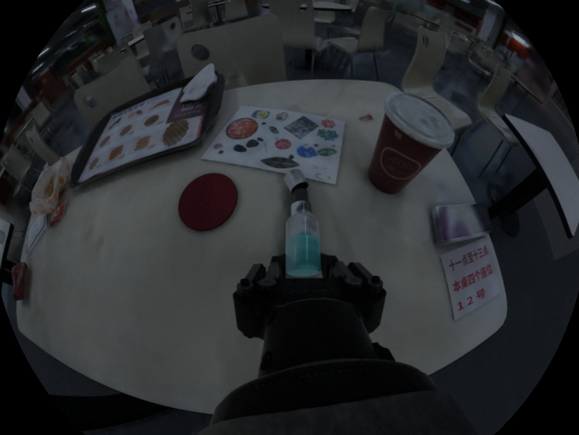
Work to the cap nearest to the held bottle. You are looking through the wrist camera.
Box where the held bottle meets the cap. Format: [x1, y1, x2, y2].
[260, 140, 360, 240]
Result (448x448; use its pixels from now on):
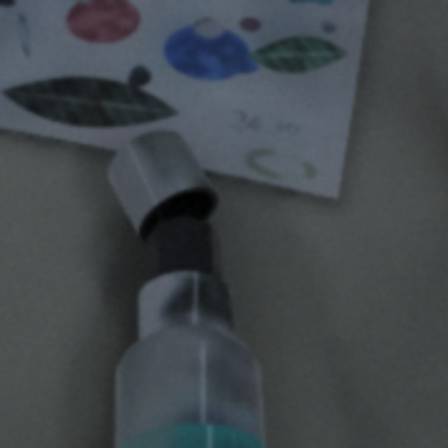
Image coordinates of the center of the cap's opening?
[179, 216]
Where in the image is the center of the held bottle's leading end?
[183, 237]
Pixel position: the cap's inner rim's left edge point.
[146, 234]
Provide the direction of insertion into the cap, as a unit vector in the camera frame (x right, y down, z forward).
[-0.41, -0.83, 0.38]
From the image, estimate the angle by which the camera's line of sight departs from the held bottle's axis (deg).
54
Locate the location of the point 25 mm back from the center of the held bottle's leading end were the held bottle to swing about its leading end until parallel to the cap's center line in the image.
[224, 310]
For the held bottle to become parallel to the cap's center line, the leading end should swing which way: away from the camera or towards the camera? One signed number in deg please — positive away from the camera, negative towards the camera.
-13
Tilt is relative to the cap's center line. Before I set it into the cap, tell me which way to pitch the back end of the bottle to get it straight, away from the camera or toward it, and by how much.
Away from the camera by 13°
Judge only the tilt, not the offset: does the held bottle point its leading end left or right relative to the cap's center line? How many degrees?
22 degrees right
